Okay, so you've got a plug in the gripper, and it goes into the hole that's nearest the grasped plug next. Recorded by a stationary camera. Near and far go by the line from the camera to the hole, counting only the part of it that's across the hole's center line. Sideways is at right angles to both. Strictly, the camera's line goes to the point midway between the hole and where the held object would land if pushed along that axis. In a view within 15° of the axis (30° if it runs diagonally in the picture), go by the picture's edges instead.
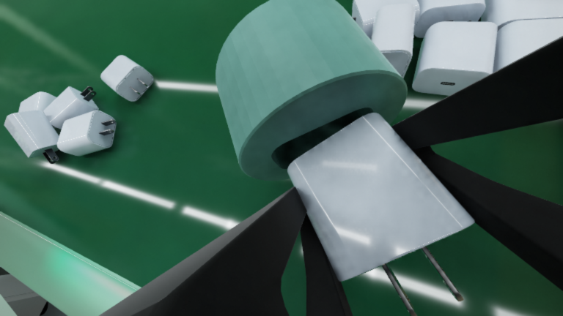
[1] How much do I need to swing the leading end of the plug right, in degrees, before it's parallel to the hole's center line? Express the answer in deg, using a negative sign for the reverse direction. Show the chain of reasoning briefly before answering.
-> Leading end at (334, 150)
50 mm back along its center line: (417, 277)
If it were straight, that would be at (402, 279)
The difference has a component of 13.6 px right
At about 3.39 px/mm, that's 13.6 / 3.39 = 4.0 mm
Its rear end leans asin(4.0 / 50) = 5° that way, so its leading end points left
Answer: 5
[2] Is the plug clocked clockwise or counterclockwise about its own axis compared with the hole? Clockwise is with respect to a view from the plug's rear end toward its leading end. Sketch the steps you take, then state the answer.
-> Across its leading end, its midline runs from (293, 175) to (380, 121)
Matched to the hole, that would run from (290, 173) to (380, 126)
So it's rolled about 11° counterclockwise
Answer: counterclockwise
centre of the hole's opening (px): (322, 142)
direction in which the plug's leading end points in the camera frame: [-0.37, -0.79, 0.49]
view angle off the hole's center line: 67°
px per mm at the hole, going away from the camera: 0.9
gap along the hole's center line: 4.7 mm
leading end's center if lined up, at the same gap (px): (327, 152)
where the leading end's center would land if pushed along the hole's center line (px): (329, 141)
